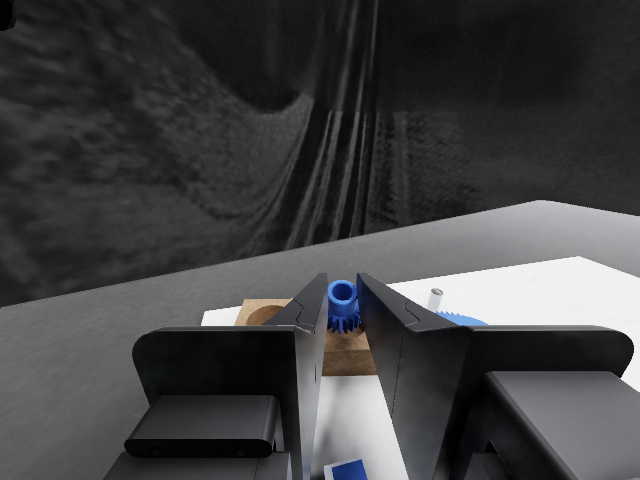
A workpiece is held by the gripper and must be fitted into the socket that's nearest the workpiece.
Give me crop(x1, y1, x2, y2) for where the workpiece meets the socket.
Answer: crop(290, 250, 390, 350)
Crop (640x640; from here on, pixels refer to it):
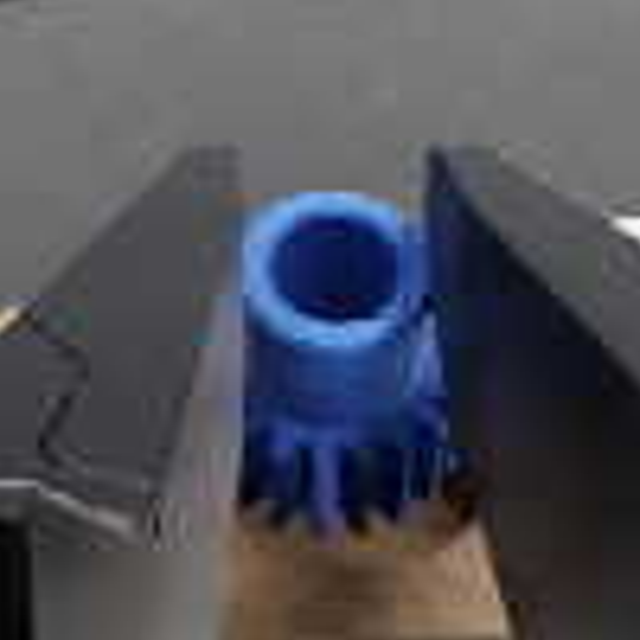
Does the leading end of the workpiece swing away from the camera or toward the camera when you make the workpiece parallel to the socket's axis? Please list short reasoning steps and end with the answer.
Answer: Leading end at x=324, y=416
20 mm back along its center line: x=335, y=270
If it were straight, that would be at x=340, y=225
The difference has a component of 38.7 px toward the camera
At about 7.53 px/mm, that's 38.7 / 7.53 = 5.1 mm
Its top leans asin(5.1 / 20) = 15° that way, so its leading end points away from the camera
=> toward
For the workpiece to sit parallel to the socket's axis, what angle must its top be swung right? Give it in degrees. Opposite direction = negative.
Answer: 0
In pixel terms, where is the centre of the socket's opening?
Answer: x=343, y=448
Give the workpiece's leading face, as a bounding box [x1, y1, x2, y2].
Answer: [194, 309, 455, 540]
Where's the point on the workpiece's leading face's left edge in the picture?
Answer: x=195, y=400
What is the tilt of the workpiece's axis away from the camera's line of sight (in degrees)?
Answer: 33
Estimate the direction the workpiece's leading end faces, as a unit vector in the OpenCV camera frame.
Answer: [0.02, 0.78, 0.62]
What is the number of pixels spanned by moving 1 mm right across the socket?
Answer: 11.6
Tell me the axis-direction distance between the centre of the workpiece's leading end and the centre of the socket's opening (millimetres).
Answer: 2.9
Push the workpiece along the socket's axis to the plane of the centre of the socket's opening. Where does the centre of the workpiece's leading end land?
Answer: x=322, y=442
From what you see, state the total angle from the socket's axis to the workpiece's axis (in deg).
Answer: 15
